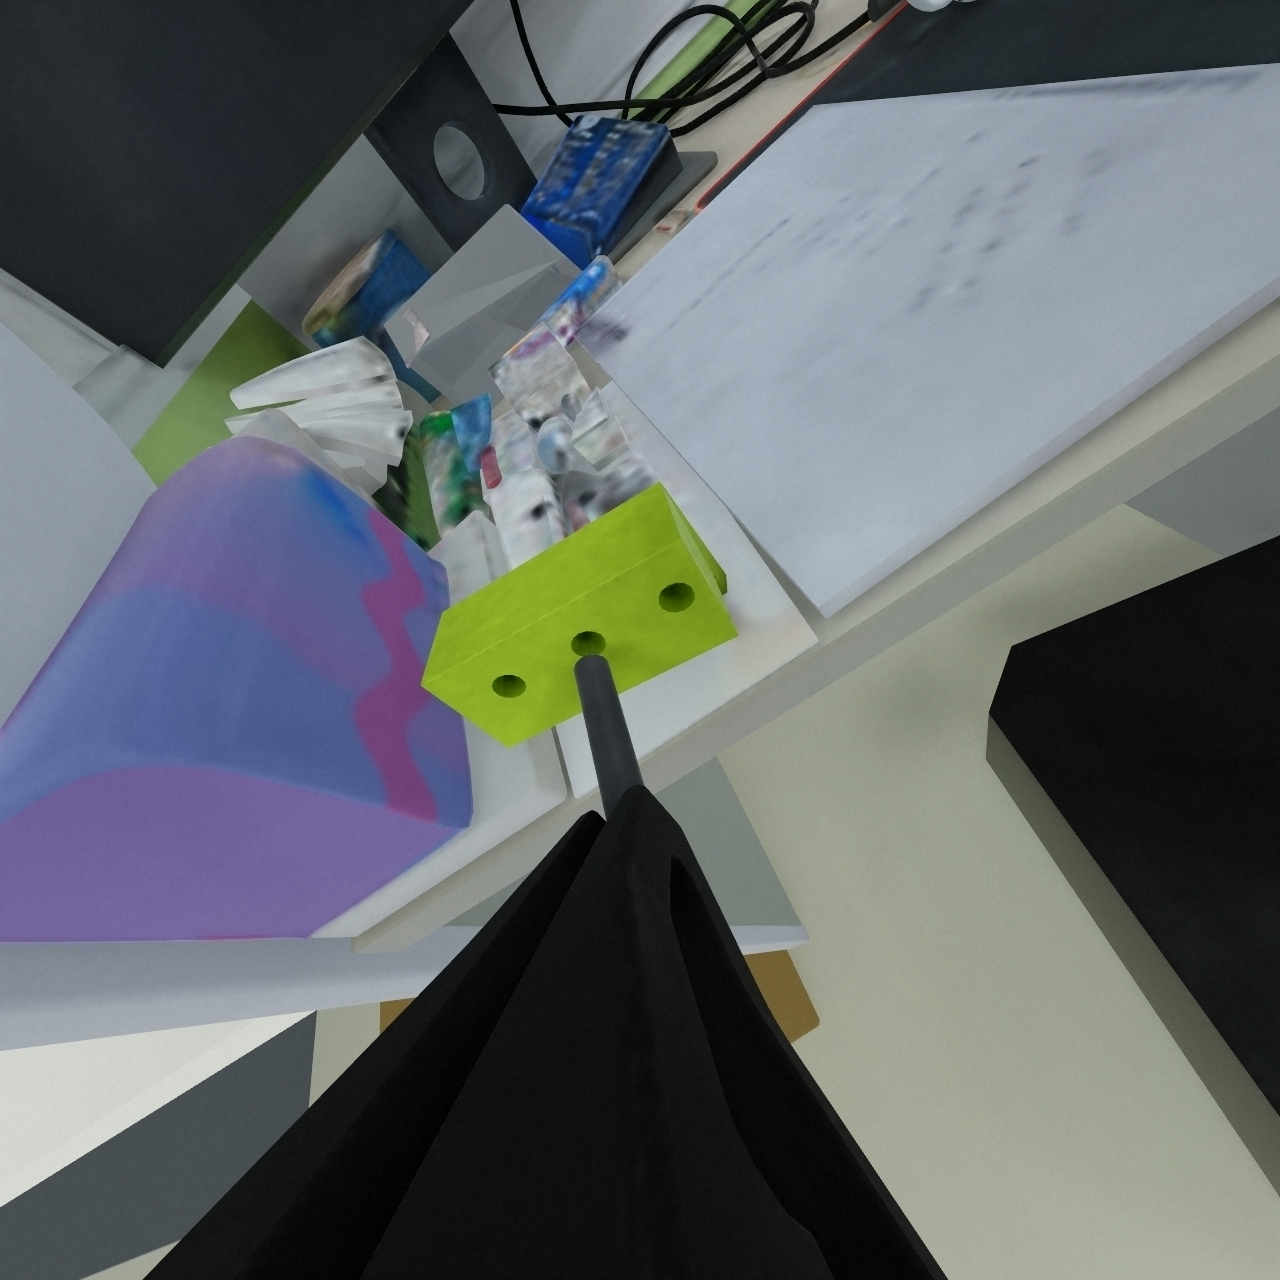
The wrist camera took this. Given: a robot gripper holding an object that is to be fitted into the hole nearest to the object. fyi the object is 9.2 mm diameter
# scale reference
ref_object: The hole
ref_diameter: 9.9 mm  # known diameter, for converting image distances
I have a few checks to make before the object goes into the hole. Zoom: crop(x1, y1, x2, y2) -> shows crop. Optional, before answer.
crop(450, 600, 680, 830)
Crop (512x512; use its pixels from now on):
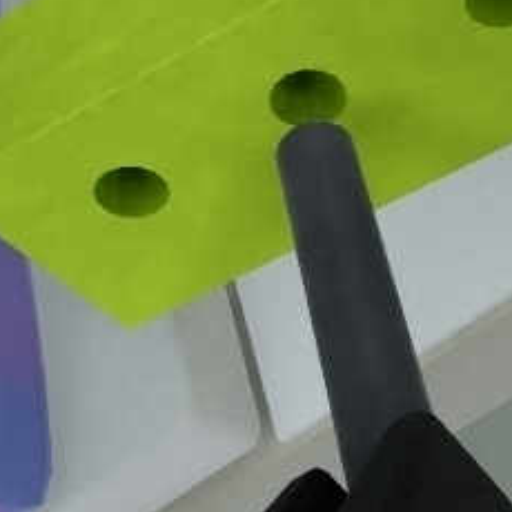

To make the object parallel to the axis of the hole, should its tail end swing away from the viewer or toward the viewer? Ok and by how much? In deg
toward, 2°

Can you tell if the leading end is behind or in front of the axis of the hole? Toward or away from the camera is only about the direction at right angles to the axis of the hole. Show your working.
Leading end at (313, 145), hole at (308, 99)
Gap along the axis ≈ 13.2 mm
Pushed straight in, it lands at (308, 72)
Its miss has a component of 27.0 px toward the viewer
Scale that way ≈ 6.04 px/mm
Offset = 27.0 / 6.04 = 4.5 mm
=> in front

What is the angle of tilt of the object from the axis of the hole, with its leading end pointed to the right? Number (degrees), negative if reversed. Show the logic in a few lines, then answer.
Leading end at (313, 145)
30 mm back along its center line: (370, 368)
If it were straight, that would be at (327, 367)
The difference has a component of 42.8 px to the right
At about 10.61 px/mm, that's 42.8 / 10.61 = 4.0 mm
Its tail end leans asin(4.0 / 30) = 8° that way, so its leading end points to the left
=> -8

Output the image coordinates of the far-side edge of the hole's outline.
(310, 127)

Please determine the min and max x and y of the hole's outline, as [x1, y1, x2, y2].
[269, 69, 346, 127]

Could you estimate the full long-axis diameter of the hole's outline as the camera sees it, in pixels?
77 px

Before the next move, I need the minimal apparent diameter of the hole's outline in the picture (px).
58 px

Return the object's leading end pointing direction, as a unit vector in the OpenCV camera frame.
[-0.25, -0.67, 0.70]

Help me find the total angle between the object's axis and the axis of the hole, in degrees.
8°
